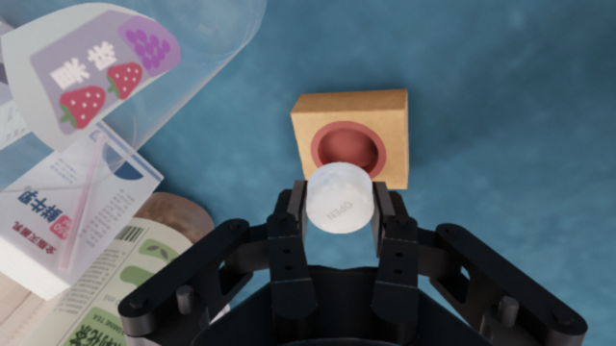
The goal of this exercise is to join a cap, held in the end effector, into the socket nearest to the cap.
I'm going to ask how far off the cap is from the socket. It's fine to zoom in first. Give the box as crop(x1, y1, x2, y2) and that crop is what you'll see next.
crop(290, 120, 410, 240)
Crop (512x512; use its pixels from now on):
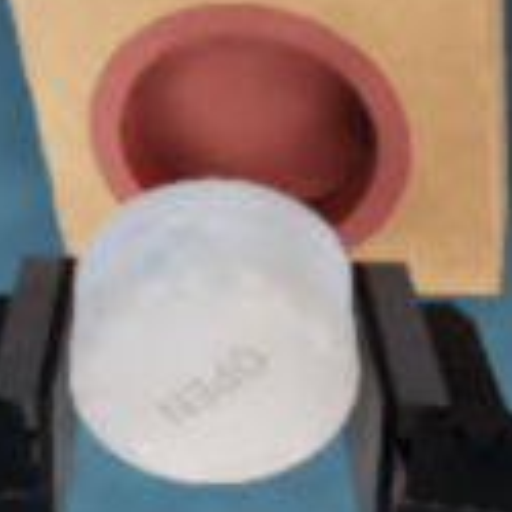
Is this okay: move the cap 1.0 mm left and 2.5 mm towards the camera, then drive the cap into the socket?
No. Tilt the cap's rear end 11 deg left and 4 deg away from the camera, pivoting on its leading end. Then make that move, and guide it straight in.
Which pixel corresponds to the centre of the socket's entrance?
[246, 145]
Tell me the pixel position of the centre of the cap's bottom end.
[211, 291]
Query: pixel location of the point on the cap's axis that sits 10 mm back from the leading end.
[212, 346]
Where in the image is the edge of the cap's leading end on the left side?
[75, 267]
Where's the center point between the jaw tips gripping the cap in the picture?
[211, 351]
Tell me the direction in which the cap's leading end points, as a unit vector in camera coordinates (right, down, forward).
[0.06, -0.60, 0.80]
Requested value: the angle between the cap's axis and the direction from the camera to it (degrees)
39
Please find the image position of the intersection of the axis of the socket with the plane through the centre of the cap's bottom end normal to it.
[208, 273]
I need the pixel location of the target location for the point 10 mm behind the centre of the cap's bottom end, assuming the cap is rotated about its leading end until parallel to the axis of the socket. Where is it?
[196, 346]
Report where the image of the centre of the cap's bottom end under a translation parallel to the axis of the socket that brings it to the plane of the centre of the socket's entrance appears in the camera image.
[249, 161]
